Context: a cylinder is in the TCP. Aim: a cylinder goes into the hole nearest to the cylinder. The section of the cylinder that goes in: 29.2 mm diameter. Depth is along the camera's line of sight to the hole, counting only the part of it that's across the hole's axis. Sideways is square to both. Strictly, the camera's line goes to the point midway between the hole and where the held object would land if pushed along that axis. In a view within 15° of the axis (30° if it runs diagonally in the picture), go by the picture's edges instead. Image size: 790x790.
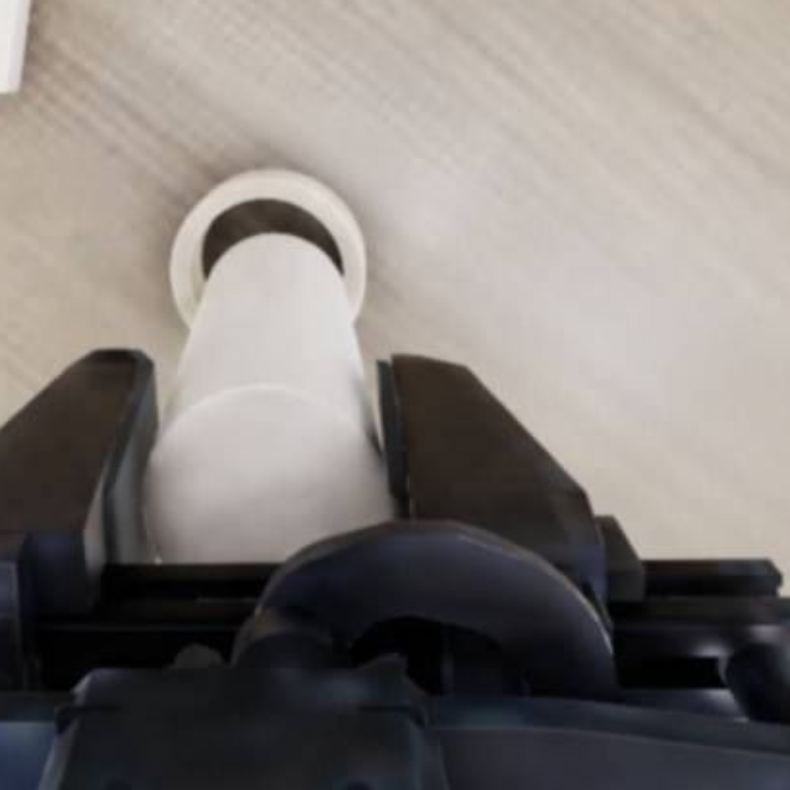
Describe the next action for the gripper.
Swing the cylinder's back end 4° to the left, pivoting on its leading end. Shift the cylinder 4 mm to the left and 4 mm toward the viewer. Then slide it straight in.

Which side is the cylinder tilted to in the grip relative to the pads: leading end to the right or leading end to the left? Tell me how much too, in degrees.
0°

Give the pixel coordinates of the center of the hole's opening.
x=266, y=275

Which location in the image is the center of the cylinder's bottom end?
x=275, y=302

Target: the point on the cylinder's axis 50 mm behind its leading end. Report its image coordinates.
x=269, y=388

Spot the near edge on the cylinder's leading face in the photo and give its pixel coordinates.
x=299, y=237

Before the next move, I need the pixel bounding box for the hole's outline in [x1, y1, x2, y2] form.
[188, 198, 344, 351]

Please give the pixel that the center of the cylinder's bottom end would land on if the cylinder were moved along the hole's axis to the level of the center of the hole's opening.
x=276, y=298
